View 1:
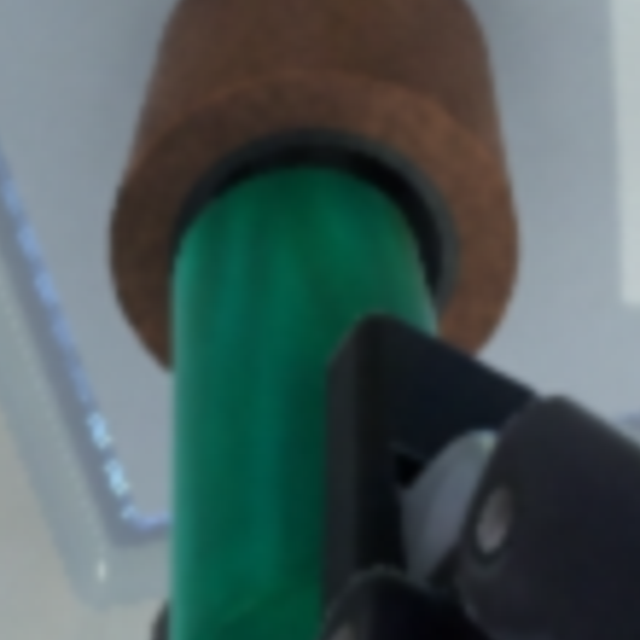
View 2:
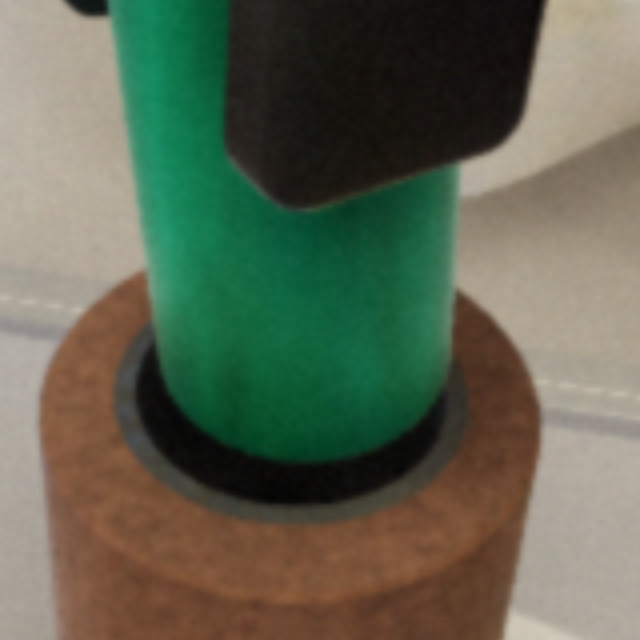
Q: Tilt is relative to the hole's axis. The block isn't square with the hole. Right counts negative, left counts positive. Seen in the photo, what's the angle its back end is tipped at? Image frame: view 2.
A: 3°
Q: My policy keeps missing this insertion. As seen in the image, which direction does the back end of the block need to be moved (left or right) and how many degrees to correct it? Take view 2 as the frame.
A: Right, 3 degrees
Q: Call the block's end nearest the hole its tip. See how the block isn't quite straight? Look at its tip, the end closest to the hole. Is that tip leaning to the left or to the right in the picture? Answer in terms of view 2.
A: Right
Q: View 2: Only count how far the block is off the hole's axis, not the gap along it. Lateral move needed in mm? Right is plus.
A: -1.0 mm
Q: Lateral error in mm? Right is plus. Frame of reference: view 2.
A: 1.0 mm
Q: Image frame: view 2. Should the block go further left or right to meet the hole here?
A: left
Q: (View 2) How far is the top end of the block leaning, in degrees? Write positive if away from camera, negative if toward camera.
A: -5°
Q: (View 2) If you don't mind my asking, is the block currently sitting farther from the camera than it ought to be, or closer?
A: farther
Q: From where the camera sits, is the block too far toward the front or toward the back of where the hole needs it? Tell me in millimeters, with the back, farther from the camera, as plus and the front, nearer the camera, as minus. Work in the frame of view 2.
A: +1.8 mm
